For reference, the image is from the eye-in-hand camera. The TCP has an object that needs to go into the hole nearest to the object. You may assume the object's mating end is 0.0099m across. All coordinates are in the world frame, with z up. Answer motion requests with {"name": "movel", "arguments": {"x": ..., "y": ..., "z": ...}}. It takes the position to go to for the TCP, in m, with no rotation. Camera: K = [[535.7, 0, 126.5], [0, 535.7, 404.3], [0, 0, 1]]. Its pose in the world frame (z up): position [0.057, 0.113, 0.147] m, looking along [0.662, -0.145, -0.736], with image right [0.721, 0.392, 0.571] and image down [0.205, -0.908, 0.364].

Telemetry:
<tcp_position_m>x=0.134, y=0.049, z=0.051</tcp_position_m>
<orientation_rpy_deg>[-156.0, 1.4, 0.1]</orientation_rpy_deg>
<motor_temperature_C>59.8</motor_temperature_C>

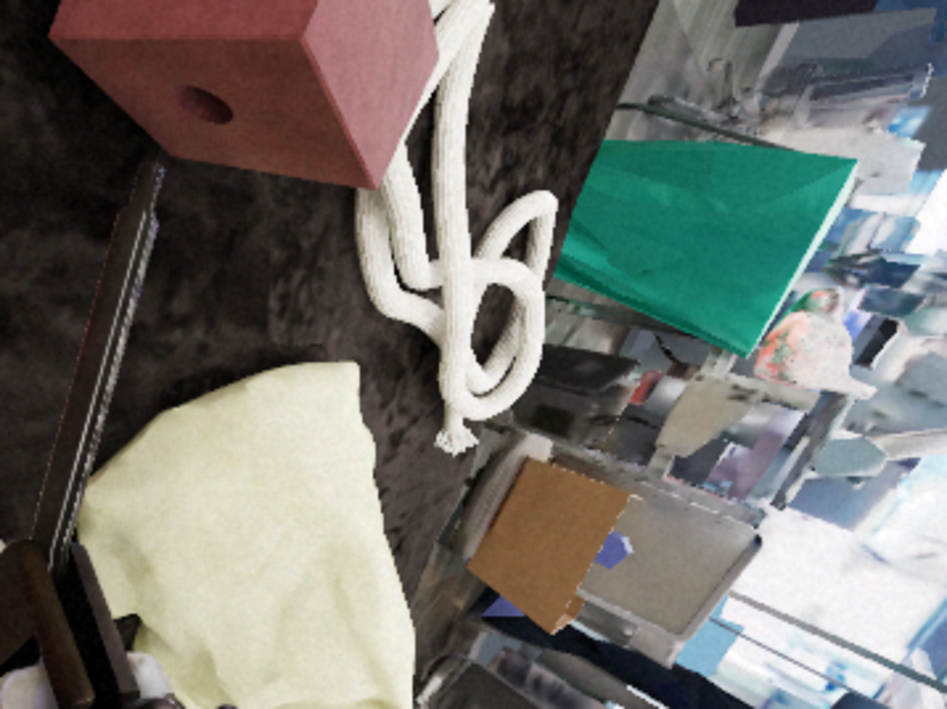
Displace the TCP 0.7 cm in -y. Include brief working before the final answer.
Now at x=0.134, y=0.049, z=0.051
Move by x=0.000, y=-0.007, z=0.000
x: 0.134 + 0.000 = 0.134
y: 0.049 - 0.007 = 0.042
z: 0.051 + 0.000 = 0.051
So: {"name": "movel", "arguments": {"x": 0.134, "y": 0.042, "z": 0.051}}
